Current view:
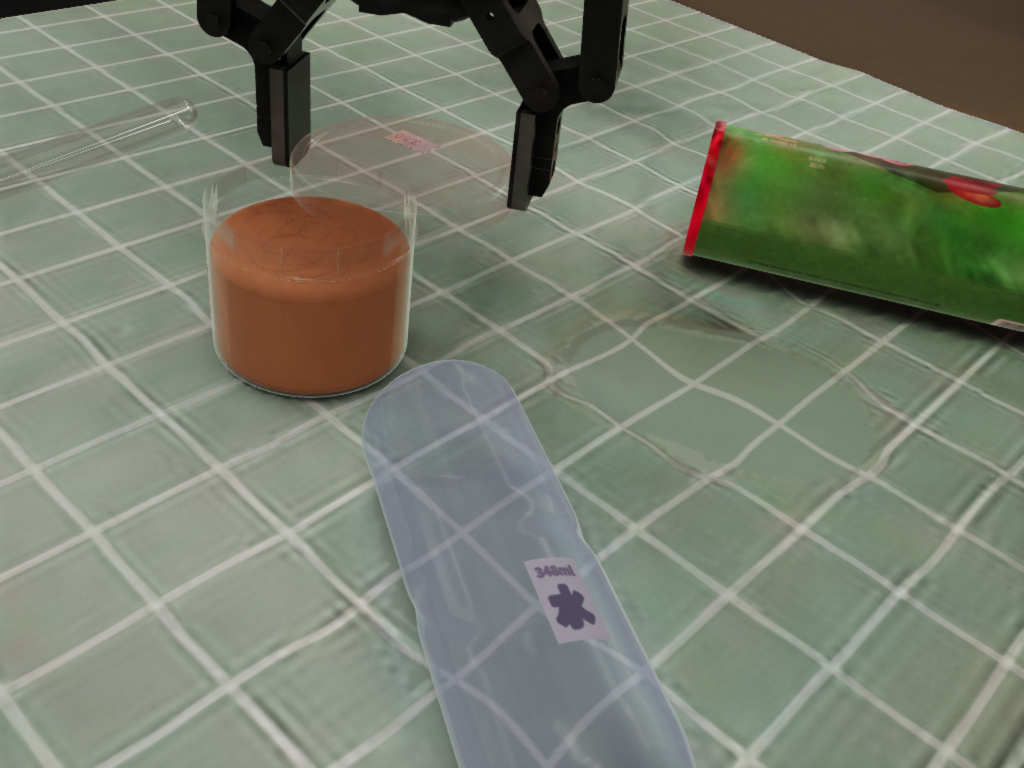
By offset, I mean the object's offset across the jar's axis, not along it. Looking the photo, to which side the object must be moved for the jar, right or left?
Left

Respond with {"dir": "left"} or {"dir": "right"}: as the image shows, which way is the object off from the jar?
{"dir": "right"}
